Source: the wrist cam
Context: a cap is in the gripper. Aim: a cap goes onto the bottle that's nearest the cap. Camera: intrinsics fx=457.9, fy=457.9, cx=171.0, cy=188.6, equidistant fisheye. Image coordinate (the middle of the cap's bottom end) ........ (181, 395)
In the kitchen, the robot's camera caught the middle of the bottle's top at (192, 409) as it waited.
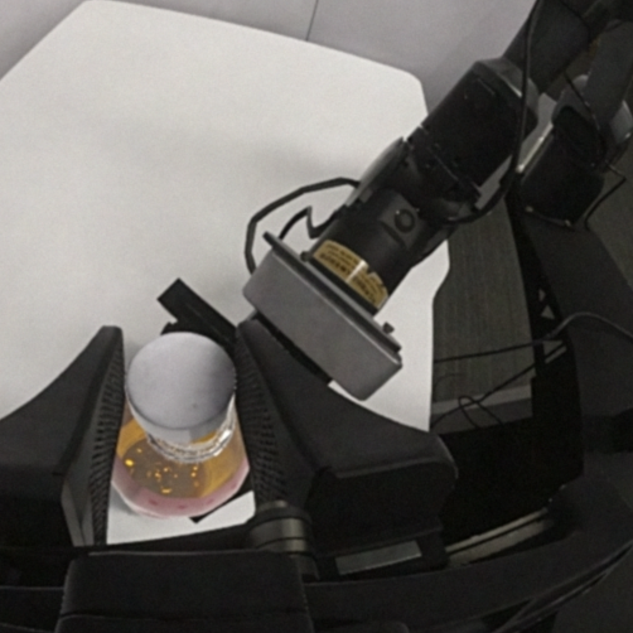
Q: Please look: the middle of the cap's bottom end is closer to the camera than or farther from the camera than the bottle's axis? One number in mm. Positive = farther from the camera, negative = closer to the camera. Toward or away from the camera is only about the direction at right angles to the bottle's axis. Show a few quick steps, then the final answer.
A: Lower end at (181, 395), bottle at (192, 409)
Gap along the axis ≈ 4.8 mm
Pushed straight on, it lands at (179, 399)
Its miss has a component of 5.0 px farther from the camera
Scale that way ≈ 3.12 px/mm
Offset = 5.0 / 3.12 = 1.6 mm
Answer: 1.6
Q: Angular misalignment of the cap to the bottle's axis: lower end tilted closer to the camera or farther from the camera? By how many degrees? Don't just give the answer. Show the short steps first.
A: If it were straight, the cap would be seen about 17° from end-on
It's seen about 23° from end-on
Its tail end leans 23 - 17 = 6° farther from the camera, so its lower end points closer to the camera
Answer: Closer, 6 degrees
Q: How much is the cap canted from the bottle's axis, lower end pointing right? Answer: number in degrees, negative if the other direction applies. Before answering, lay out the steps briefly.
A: Lower end at (181, 395)
10 mm back along its center line: (180, 381)
If it were straight, that would be at (184, 385)
The difference has a component of 5.1 px left
At about 3.66 px/mm, that's 5.1 / 3.66 = 1.4 mm
Its tail end leans asin(1.4 / 10) = 8° that way, so its lower end points right
Answer: 8
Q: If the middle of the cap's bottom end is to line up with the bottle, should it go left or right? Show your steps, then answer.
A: Lower end at (181, 395), bottle at (192, 409)
Gap along the axis ≈ 4.8 mm
Pushed straight on, it lands at (179, 399)
Its miss has a component of 15.5 px left
Scale that way ≈ 3.33 px/mm
Offset = 15.5 / 3.33 = 4.7 mm
Answer: Right
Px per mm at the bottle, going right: 3.3
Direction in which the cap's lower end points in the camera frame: [0.04, 0.76, 0.65]
